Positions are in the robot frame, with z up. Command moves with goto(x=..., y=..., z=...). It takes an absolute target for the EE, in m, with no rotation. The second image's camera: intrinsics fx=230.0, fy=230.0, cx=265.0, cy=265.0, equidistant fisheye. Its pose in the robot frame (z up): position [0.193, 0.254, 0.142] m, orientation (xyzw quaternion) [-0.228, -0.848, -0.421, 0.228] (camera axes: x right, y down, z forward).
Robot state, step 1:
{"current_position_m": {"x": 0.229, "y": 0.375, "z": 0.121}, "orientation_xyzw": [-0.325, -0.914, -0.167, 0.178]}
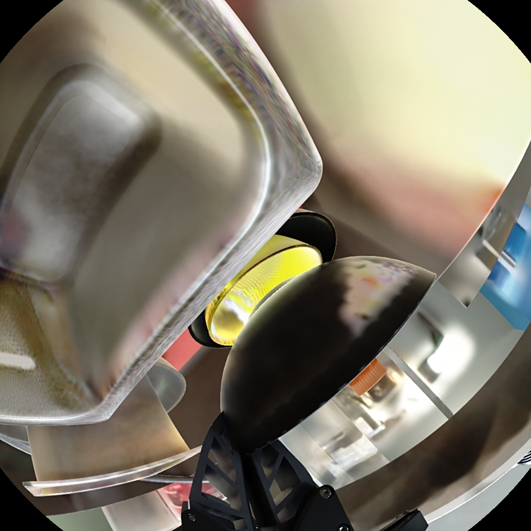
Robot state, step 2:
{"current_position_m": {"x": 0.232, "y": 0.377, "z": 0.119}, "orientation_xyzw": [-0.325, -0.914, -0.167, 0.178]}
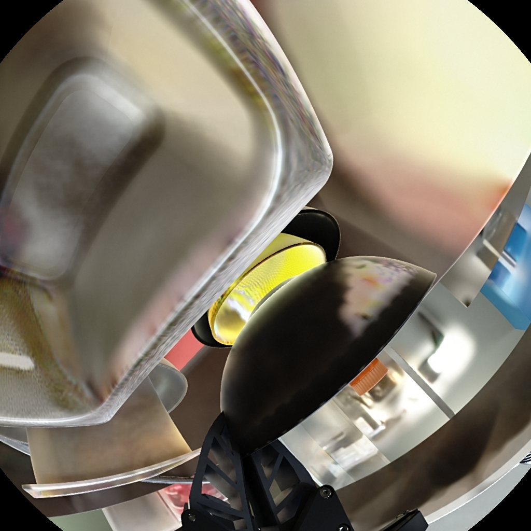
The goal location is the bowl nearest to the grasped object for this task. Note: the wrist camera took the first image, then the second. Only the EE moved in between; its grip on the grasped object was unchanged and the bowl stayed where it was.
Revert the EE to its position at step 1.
goto(x=0.229, y=0.375, z=0.121)
